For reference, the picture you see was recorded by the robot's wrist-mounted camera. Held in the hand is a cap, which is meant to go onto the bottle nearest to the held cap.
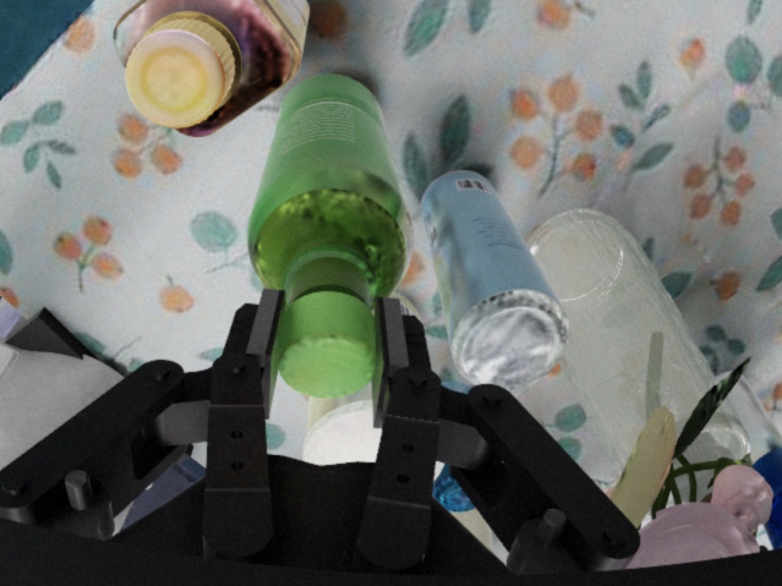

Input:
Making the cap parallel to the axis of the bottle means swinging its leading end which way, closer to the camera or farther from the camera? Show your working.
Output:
If it were straight, the cap would be seen about 35° from end-on
It's seen about 45° from end-on
Its rear end leans 45 - 35 = 10° farther from the camera, so its leading end points closer to the camera
So: farther
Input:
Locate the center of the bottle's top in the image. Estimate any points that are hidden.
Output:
(329, 320)
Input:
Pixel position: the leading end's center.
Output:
(328, 326)
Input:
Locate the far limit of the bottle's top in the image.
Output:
(328, 353)
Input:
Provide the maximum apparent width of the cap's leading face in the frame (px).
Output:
94 px
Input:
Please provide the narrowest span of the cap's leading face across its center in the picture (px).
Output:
67 px
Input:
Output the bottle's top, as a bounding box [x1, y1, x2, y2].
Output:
[287, 284, 371, 353]
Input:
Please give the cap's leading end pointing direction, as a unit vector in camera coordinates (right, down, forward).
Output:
[0.11, -0.58, 0.81]
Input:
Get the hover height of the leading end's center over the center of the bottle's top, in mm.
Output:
2.6 mm
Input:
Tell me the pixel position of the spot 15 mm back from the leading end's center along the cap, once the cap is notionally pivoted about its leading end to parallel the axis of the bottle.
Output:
(327, 355)
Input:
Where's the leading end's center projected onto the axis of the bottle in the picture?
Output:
(329, 324)
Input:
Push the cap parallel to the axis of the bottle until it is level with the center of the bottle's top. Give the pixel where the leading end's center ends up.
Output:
(328, 321)
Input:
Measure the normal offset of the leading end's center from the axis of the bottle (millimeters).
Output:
0.6 mm
